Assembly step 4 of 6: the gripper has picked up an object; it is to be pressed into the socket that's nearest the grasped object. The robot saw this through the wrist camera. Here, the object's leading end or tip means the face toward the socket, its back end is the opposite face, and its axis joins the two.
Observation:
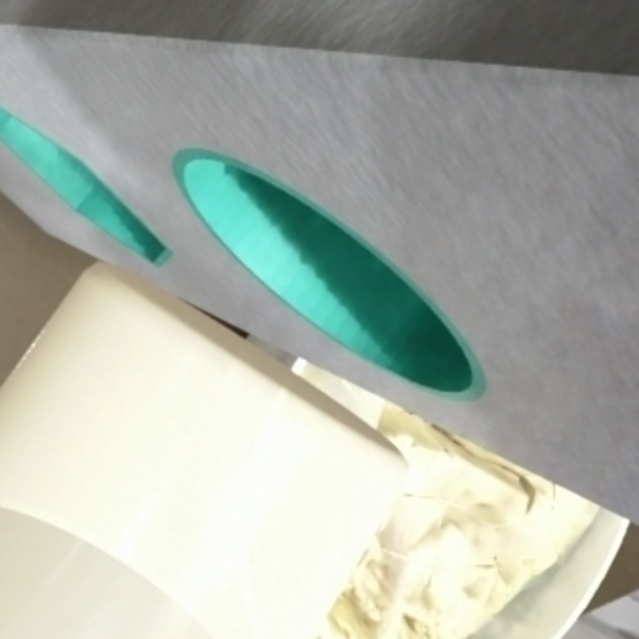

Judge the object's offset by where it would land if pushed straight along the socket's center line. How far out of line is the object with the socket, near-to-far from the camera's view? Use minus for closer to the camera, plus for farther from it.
-12.5 mm

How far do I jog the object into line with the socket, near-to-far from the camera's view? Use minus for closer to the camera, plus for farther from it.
+12.5 mm

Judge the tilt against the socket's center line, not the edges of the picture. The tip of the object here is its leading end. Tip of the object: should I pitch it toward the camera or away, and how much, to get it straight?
Away, 11°

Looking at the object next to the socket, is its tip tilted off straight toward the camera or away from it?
Its tip is tilted off toward the camera.

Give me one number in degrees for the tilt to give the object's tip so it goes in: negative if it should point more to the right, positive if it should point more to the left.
-5°

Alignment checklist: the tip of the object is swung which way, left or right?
left

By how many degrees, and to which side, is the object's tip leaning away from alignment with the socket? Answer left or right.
5 degrees, left
